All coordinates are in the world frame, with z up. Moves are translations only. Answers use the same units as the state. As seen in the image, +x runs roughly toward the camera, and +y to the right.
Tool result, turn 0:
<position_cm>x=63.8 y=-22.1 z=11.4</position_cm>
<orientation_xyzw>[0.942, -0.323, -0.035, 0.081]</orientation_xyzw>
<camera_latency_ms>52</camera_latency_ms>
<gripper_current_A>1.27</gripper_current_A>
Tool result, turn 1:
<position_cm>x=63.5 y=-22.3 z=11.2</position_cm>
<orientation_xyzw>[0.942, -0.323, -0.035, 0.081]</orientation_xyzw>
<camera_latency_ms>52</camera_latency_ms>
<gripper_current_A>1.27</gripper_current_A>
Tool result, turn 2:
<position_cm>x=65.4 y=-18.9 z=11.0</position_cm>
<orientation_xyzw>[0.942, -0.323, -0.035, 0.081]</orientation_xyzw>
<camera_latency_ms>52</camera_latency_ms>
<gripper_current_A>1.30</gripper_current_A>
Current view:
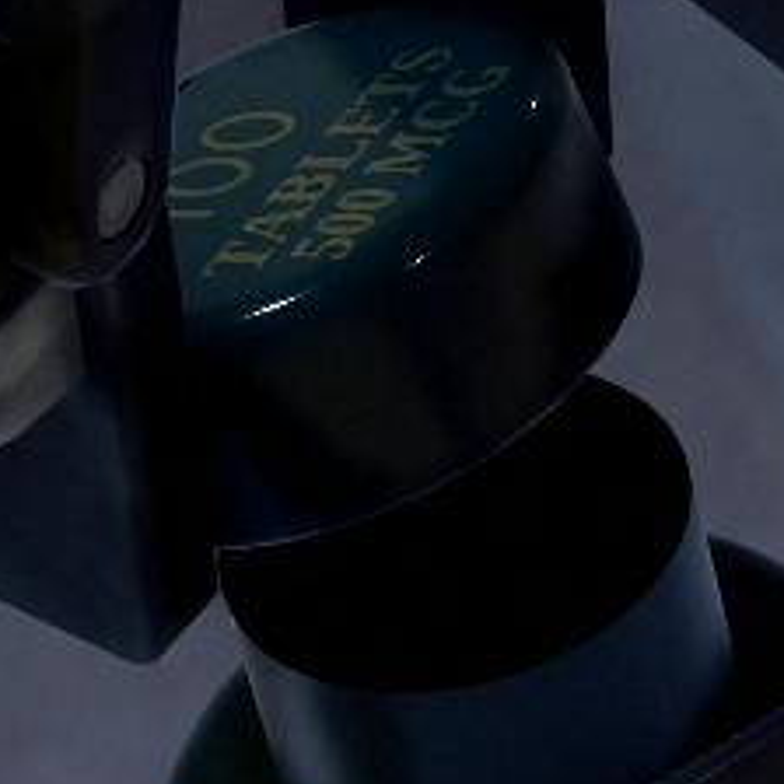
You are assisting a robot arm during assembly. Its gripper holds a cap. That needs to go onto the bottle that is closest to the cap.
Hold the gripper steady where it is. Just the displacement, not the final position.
x=0.0 y=0.0 z=0.0
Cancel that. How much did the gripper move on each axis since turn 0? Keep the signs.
x=1.6 y=3.2 z=-0.4
